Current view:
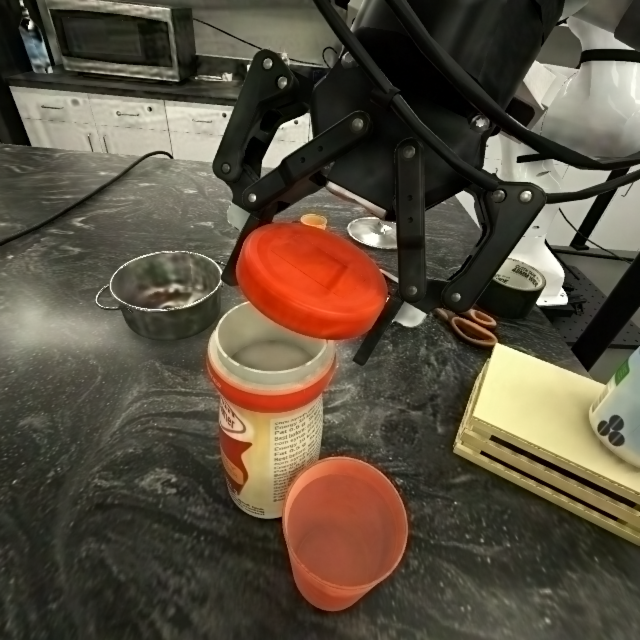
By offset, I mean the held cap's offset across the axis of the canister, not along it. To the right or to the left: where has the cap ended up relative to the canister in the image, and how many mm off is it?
To the right, 18.4 mm
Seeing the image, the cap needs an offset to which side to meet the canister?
The left
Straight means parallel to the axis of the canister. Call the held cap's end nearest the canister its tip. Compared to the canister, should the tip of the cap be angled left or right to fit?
Right.
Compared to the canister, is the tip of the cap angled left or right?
Left.
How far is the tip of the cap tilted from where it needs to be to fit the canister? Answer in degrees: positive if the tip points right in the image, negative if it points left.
-15°
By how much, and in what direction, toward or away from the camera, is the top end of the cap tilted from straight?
2° toward the camera
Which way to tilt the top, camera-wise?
Away from the camera.
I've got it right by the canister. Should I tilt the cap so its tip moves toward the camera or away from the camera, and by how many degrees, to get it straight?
Tip toward the camera, 2°
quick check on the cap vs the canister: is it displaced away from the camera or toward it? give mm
toward the camera, 7.1 mm
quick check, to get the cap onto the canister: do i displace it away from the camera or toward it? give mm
away from the camera, 7.1 mm
